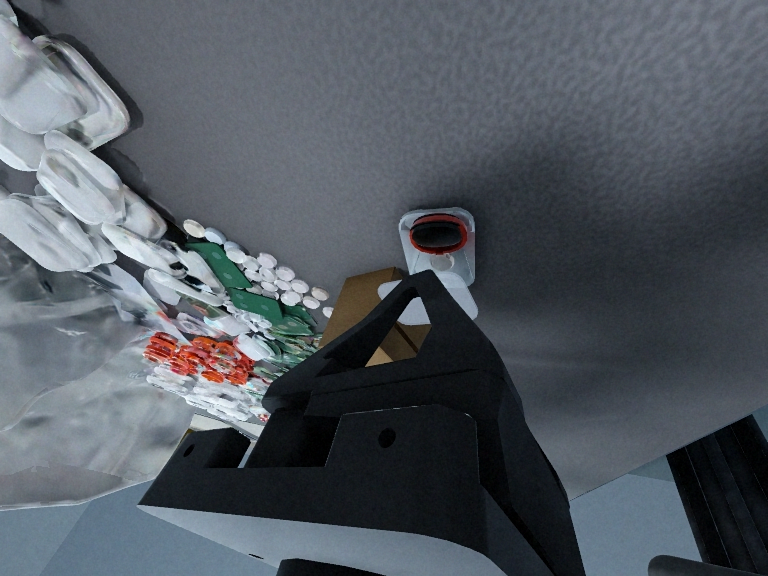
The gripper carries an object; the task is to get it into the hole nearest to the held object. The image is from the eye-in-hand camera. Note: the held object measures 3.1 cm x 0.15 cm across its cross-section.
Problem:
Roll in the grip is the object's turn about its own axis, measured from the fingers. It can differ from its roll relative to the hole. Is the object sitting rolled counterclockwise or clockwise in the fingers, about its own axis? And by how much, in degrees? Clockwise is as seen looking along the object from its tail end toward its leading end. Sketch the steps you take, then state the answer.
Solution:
Across its leading end, its midline runs from [376, 290] to [398, 321]
Square in the fingers, that would run from [376, 289] to [398, 322]
So it's rolled about 2° counterclockwise
Final answer: Counterclockwise, 2°
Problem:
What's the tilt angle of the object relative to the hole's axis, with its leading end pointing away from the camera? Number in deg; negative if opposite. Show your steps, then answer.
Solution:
Leading end at [387, 306]
30 mm back along its center line: [436, 300]
If it were straight, that would be at [439, 298]
The difference has a component of 2.4 px closer to the camera
At about 0.73 px/mm, that's 2.4 / 0.73 = 3.3 mm
Its tail end leans asin(3.3 / 30) = 6° that way, so its leading end points farther from the camera
Final answer: 6
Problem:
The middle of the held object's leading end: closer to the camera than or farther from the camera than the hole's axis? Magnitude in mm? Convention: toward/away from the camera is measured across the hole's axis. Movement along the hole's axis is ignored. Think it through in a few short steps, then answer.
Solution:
Leading end at [387, 306], hole at [407, 339]
Gap along the axis ≈ 1.1 mm
Pushed straight in, it lands at [386, 306]
Its miss has a component of 17.2 px closer to the camera
Scale that way ≈ 0.84 px/mm
Offset = 17.2 / 0.84 = 20.5 mm
Final answer: Closer, 20.5 mm
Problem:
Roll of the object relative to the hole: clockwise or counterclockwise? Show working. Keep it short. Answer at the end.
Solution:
Across its leading end, its midline runs from [376, 290] to [398, 321]
Matched to the hole, that would run from [375, 292] to [399, 319]
So it's rolled about 7° clockwise
Final answer: Clockwise
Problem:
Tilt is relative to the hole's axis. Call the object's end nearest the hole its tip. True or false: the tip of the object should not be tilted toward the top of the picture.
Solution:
True
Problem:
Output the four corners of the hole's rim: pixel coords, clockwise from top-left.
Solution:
[395, 321], [419, 350], [418, 356], [394, 326]
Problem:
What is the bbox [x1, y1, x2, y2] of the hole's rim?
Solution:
[394, 321, 419, 356]
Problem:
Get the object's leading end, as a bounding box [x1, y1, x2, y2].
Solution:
[375, 289, 399, 322]
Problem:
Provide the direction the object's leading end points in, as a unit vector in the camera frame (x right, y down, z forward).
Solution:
[-0.79, 0.14, 0.60]
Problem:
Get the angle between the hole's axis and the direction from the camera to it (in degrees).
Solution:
63°
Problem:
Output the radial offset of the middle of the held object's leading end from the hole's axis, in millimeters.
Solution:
28.7 mm
